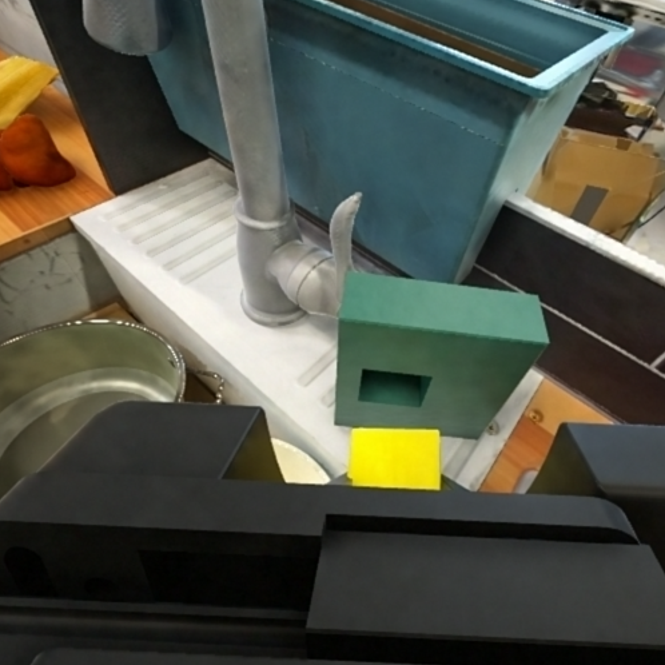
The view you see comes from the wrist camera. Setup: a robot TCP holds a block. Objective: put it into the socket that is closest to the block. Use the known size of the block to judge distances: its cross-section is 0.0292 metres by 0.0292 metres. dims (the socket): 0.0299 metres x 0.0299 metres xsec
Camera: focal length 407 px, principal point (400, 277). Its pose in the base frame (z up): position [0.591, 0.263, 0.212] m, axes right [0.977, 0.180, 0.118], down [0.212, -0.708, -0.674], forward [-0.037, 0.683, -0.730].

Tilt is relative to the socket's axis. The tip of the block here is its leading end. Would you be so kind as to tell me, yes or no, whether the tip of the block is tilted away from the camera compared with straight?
No

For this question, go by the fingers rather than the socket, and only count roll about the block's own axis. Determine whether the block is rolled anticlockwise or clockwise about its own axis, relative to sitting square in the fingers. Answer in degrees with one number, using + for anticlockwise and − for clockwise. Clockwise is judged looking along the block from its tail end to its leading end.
+7

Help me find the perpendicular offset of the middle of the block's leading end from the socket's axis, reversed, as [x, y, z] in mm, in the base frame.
[-1.9, -0.3, -19.8]

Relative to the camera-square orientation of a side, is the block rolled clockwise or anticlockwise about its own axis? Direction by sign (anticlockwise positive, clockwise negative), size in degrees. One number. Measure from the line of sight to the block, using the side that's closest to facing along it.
+6

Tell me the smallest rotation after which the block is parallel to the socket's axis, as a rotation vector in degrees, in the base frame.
[-8, -1, -1]

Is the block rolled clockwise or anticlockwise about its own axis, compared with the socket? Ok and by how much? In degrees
Anticlockwise, 13°

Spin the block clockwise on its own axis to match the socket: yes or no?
Yes

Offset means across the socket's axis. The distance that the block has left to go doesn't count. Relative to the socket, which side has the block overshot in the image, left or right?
Right

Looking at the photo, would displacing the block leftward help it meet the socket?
Yes

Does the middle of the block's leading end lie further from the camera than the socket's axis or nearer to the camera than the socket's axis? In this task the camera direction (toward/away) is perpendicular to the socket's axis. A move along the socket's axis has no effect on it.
Nearer

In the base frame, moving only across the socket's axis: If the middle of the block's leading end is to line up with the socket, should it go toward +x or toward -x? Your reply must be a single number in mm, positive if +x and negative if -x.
-2

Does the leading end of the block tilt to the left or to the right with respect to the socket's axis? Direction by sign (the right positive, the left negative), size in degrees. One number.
-1

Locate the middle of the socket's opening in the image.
(393, 389)

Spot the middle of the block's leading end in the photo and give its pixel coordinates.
(399, 439)

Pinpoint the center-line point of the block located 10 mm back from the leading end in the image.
(398, 469)

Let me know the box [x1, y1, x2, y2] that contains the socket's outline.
[357, 368, 432, 407]

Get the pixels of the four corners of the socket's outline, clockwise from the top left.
(362, 368), (432, 376), (420, 407), (357, 400)

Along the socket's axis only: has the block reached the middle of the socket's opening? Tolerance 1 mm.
No

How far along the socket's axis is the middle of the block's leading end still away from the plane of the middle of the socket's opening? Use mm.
30 mm

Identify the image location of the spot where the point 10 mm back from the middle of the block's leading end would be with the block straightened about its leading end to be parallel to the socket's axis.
(397, 468)

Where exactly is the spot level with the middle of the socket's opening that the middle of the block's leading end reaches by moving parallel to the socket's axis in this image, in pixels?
(402, 367)

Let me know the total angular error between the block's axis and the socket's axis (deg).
9°
